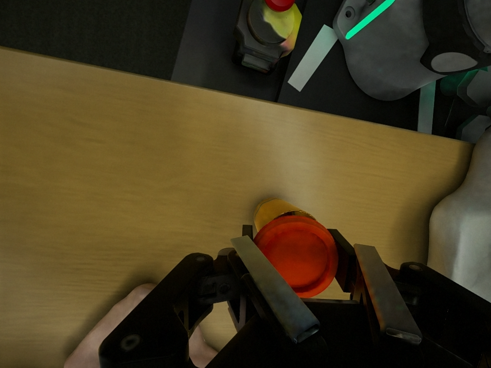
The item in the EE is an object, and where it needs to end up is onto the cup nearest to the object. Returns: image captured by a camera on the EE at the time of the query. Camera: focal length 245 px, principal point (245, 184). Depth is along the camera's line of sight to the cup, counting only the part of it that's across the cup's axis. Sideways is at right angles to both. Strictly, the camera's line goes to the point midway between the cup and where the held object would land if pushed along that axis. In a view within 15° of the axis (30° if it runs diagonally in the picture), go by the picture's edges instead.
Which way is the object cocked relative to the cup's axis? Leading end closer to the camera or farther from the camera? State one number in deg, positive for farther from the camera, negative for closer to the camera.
6

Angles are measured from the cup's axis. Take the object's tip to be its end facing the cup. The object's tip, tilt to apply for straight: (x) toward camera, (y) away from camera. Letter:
x

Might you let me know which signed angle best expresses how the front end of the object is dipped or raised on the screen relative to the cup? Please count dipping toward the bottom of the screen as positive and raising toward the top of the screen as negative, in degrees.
-10°

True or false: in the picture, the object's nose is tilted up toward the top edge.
True

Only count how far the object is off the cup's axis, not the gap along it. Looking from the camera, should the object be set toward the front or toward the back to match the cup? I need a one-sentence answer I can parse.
It should be set toward the back.

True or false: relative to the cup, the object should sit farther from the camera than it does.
True

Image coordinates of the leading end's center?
(293, 256)

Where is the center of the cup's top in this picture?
(294, 240)

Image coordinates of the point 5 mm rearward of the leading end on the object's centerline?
(294, 260)

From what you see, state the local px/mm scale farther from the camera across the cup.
1.3

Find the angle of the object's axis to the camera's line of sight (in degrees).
30

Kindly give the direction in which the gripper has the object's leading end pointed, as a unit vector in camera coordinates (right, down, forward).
[-0.03, -0.19, 0.98]

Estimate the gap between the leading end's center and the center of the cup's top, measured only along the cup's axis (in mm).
24.8

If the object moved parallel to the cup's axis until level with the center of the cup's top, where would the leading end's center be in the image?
(278, 241)
